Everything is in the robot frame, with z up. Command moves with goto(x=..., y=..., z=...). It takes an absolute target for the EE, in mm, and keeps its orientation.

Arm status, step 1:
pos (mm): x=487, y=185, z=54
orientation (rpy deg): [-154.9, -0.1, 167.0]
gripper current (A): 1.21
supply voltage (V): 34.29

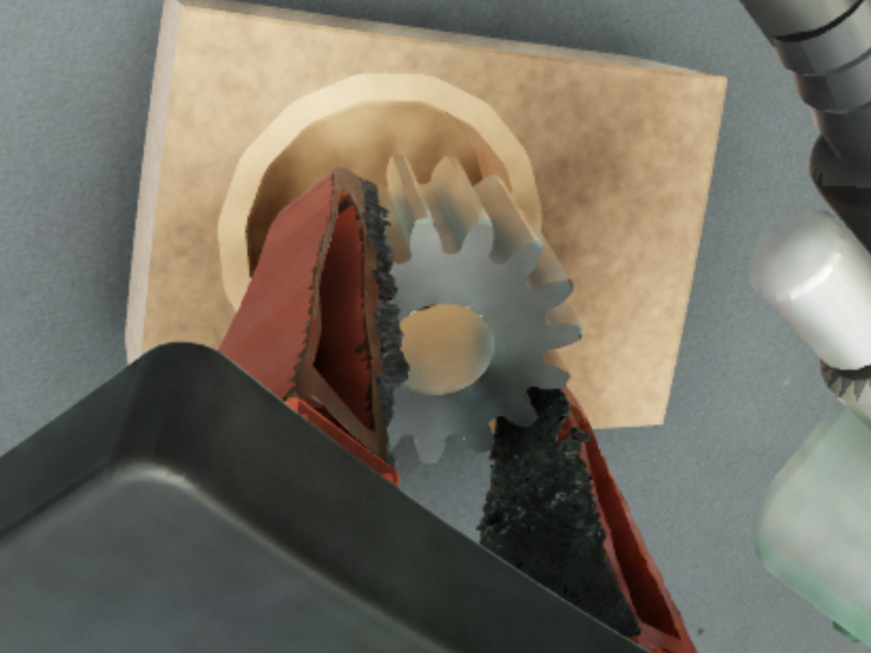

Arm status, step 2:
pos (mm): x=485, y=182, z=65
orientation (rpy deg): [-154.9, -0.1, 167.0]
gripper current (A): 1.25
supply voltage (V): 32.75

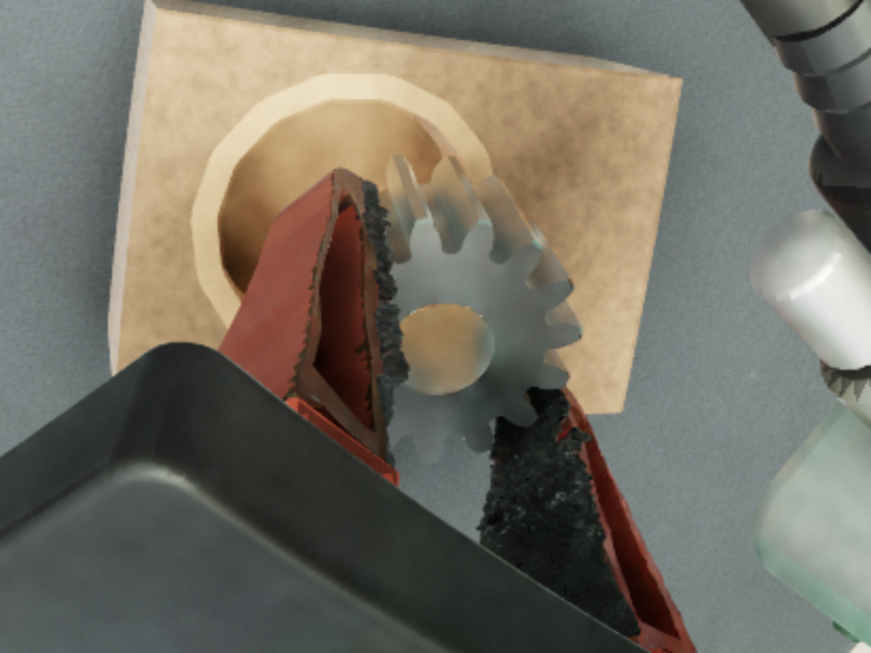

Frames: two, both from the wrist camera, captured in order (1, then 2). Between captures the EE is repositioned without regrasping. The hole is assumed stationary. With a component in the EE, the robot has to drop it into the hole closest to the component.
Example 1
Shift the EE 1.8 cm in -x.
goto(x=467, y=182, z=65)
